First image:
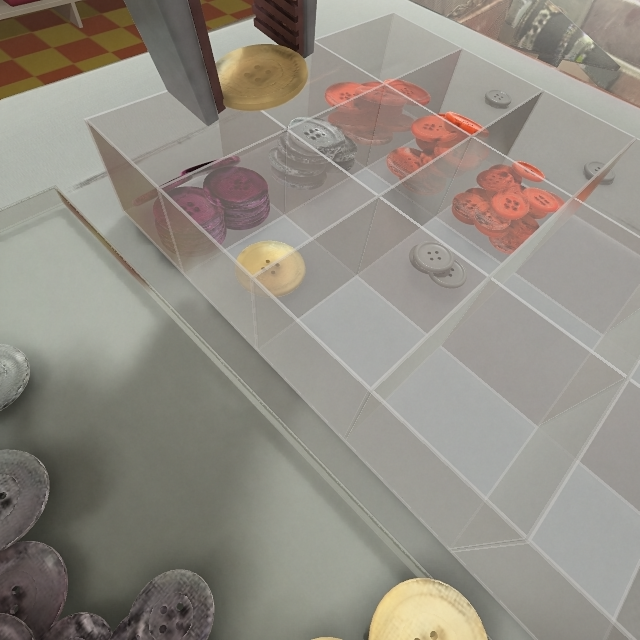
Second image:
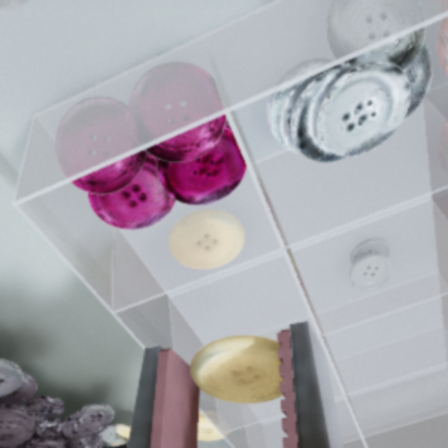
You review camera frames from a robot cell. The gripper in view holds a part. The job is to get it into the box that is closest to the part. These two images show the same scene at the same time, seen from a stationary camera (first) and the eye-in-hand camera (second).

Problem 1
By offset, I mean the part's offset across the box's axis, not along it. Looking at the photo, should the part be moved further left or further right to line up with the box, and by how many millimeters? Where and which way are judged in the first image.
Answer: Further right, 3.4 mm
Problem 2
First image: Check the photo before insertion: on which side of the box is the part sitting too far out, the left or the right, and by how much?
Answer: The left, 3.4 mm
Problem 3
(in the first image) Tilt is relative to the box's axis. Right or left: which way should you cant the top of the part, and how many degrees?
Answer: Right, 10 degrees
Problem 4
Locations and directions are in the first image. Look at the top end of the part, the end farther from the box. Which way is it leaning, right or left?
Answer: Left
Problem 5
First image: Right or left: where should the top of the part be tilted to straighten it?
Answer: right
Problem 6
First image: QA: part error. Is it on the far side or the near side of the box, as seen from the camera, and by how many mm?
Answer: Far side, 16.1 mm
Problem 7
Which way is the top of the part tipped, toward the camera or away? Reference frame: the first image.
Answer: toward
